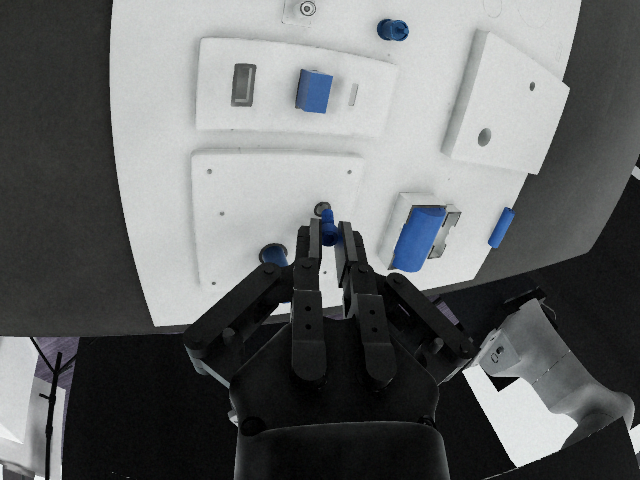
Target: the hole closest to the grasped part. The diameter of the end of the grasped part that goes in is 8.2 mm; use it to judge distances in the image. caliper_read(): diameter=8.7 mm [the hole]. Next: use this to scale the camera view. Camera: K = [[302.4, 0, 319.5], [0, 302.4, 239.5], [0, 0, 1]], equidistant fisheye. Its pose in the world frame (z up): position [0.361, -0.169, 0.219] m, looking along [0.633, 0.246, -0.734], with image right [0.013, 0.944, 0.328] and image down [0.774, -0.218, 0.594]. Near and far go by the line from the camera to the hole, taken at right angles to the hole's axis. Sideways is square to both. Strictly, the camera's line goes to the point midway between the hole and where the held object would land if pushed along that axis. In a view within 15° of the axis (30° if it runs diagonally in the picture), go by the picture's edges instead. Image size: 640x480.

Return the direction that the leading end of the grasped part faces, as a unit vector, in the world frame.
[0.02, 0.33, -0.94]
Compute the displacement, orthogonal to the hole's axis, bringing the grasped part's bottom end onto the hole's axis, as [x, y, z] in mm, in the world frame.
[-0.9, -1.9, 0.0]
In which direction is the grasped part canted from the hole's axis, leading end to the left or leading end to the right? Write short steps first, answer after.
Leading end at (327, 213)
20 mm back along its center line: (327, 230)
If it were straight, that would be at (338, 229)
The difference has a component of 9.0 px to the left
At about 1.57 px/mm, that's 9.0 / 1.57 = 5.7 mm
Its back end leans asin(5.7 / 20) = 17° that way, so its leading end points to the right
=> Right
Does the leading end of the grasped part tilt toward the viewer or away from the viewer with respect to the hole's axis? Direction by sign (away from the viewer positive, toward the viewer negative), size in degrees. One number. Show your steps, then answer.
Leading end at (327, 213)
20 mm back along its center line: (327, 230)
If it were straight, that would be at (338, 229)
The difference has a component of 3.8 px toward the viewer
At about 1.16 px/mm, that's 3.8 / 1.16 = 3.3 mm
Its back end leans asin(3.3 / 20) = 9° that way, so its leading end points away from the viewer
=> +9
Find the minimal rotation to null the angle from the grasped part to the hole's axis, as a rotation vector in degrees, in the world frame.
[-19, 1, 0]
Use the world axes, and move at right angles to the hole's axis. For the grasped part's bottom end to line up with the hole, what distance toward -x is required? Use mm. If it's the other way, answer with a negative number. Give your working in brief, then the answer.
Move to the right ≈ -1.3 mm, along [-0.45, 0.89, 0.00]
Move away from the viewer ≈ -1.6 mm, along [0.89, 0.45, 0.00]
x: -1.3 × -0.45 + -1.6 × 0.89 = -0.8 mm
=> +0.8
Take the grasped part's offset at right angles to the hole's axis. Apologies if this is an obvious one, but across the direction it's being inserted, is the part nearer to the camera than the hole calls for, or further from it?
further
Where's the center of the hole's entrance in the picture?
(322, 209)
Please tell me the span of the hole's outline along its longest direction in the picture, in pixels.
13
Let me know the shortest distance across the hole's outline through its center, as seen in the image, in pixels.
10
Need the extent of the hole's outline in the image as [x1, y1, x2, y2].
[316, 204, 328, 214]
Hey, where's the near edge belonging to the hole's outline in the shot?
(319, 205)
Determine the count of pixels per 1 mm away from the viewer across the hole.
1.1
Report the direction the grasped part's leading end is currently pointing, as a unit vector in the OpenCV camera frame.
[0.00, -0.62, 0.79]
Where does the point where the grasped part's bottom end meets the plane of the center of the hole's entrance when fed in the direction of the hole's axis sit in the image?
(325, 209)
